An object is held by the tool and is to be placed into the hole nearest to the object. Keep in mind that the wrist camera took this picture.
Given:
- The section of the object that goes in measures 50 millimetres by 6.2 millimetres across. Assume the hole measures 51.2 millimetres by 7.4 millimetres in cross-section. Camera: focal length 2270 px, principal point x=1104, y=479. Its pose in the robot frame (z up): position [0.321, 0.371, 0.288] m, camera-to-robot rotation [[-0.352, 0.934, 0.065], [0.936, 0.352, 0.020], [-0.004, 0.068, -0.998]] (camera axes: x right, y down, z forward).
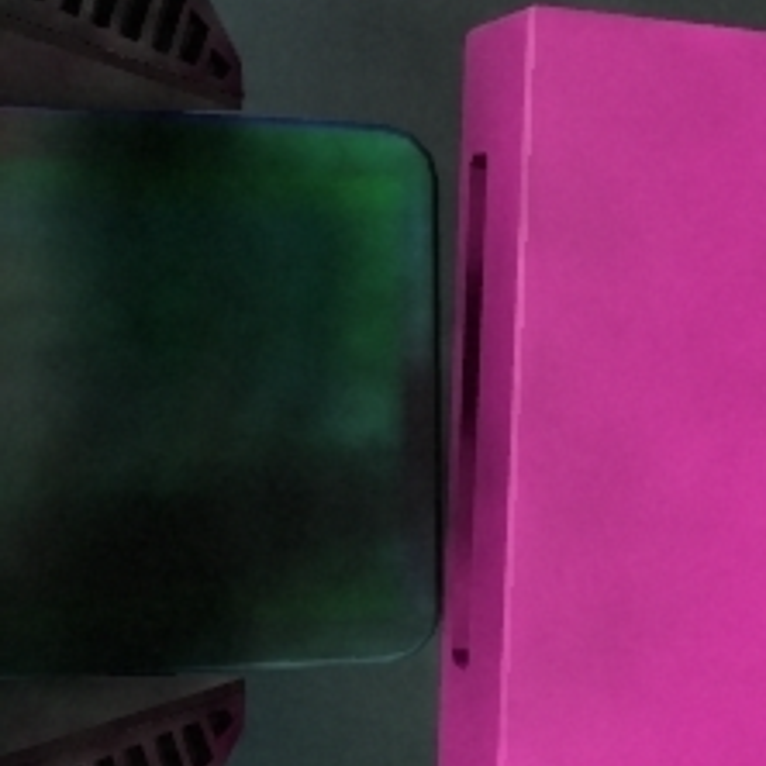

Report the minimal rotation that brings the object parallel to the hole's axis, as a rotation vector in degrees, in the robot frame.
[1, 0, -2]

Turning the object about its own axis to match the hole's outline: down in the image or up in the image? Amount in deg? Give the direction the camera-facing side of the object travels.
3 degrees down

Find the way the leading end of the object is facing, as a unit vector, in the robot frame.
[-0.29, 0.82, -0.49]

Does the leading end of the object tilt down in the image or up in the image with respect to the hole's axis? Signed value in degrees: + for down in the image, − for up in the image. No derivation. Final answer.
-2

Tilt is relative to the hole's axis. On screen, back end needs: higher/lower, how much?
Higher, 2°

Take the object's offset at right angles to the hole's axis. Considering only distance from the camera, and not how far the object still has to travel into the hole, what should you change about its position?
Move it farther from the camera

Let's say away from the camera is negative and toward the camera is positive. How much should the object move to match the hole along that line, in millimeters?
-9 mm

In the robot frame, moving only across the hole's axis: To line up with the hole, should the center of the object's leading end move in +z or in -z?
-z
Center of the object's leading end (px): x=434, y=395
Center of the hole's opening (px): x=469, y=412
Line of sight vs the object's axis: 77 degrees
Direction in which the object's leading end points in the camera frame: [0.87, -0.01, 0.49]

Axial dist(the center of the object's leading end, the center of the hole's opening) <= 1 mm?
No
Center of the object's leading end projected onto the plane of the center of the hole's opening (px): x=490, y=397
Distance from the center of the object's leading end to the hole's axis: 9 mm
